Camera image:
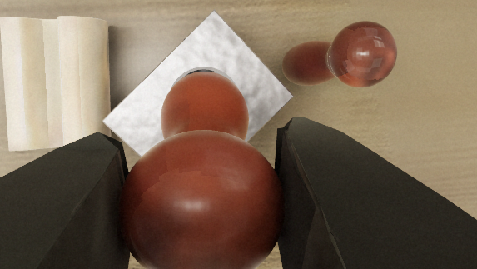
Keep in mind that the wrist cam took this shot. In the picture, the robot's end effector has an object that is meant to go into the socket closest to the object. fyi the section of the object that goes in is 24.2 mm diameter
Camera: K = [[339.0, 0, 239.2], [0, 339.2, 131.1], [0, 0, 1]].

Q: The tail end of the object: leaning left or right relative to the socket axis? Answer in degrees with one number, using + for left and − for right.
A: 2
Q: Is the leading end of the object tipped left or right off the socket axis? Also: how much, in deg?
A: 2° right
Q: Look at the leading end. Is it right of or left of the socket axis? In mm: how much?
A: 0 mm
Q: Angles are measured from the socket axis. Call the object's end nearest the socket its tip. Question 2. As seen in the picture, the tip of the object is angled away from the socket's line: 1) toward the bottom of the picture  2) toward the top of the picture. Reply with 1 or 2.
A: 2
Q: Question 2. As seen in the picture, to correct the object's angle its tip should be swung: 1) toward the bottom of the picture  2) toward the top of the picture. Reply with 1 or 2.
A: 1
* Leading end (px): (205, 108)
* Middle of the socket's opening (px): (204, 103)
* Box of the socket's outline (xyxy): [167, 66, 241, 140]
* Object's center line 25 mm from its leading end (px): (204, 148)
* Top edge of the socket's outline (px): (204, 66)
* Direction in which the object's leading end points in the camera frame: [-0.08, -0.43, 0.90]
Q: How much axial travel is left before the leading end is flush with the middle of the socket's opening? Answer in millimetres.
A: Unclear from nearly end-on: roughly 14 to 27 mm. A side view would help.
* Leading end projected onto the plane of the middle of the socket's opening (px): (204, 103)
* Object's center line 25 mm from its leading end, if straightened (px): (207, 117)
